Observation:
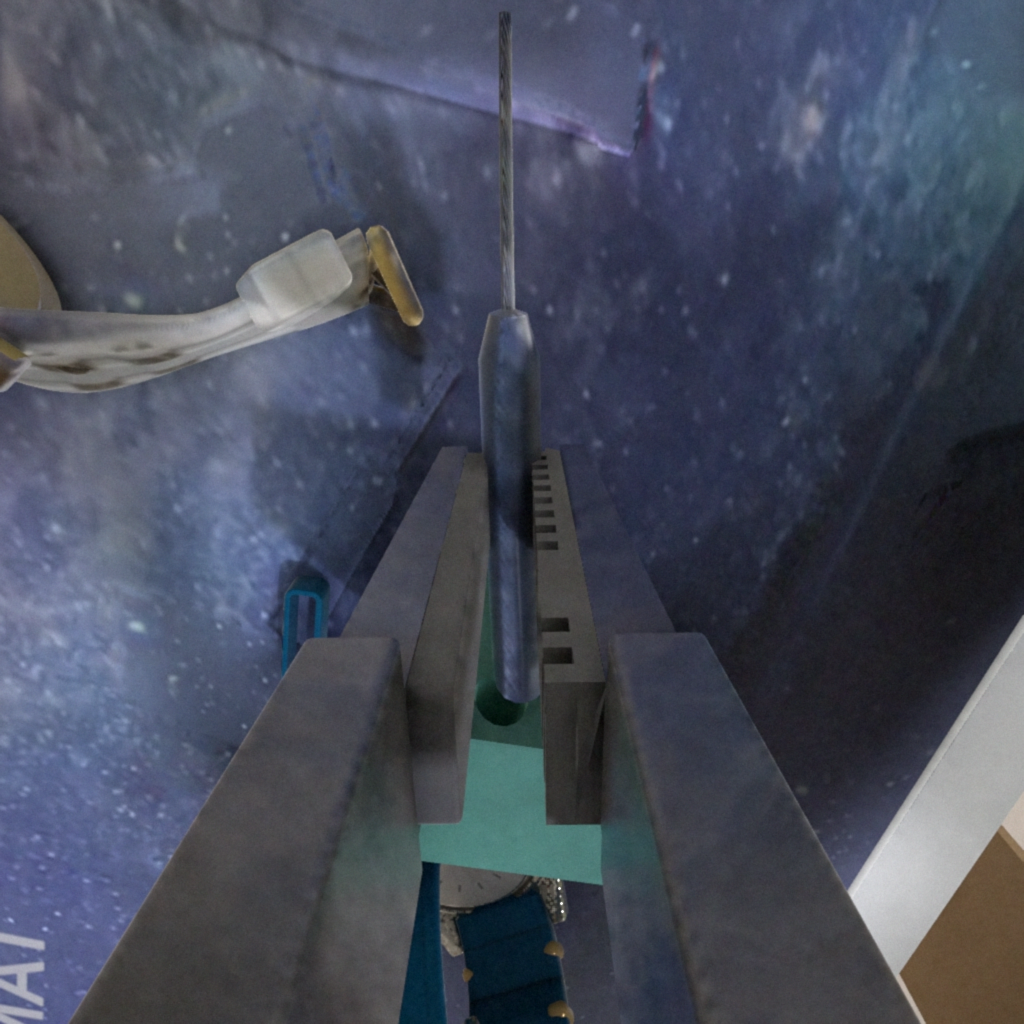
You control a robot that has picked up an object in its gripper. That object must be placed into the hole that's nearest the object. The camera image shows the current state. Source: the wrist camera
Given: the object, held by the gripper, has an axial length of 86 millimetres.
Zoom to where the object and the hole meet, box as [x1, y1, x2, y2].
[270, 390, 760, 880]
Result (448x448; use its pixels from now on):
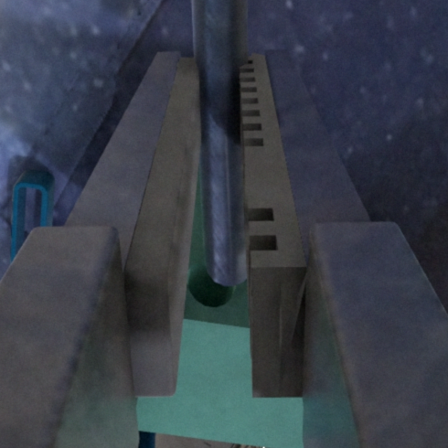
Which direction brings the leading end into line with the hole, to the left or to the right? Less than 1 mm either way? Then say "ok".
left
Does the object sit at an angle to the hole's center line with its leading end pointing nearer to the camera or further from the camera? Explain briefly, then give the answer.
If it were straight, the object would be seen about 55° from end-on
It's seen about 54° from end-on
Its back end leans 55 - 54 = 1° nearer to the camera, so its leading end points further from the camera
Answer: further
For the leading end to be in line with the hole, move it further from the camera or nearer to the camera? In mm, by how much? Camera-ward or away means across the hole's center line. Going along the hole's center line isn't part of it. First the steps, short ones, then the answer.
Leading end at (229, 265), hole at (211, 283)
Gap along the axis ≈ 7.8 mm
Pushed straight in, it lands at (221, 303)
Its miss has a component of 17.0 px nearer to the camera
Scale that way ≈ 3.59 px/mm
Offset = 17.0 / 3.59 = 4.7 mm
Answer: further, 4.7 mm
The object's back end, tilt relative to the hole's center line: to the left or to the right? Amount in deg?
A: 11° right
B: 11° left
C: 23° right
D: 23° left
B
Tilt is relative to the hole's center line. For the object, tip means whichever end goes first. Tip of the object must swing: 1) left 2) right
1
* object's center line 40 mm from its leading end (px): (222, 34)
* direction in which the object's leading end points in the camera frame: [0.03, 0.93, 0.37]
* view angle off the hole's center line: 53°
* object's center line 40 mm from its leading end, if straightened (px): (277, 37)
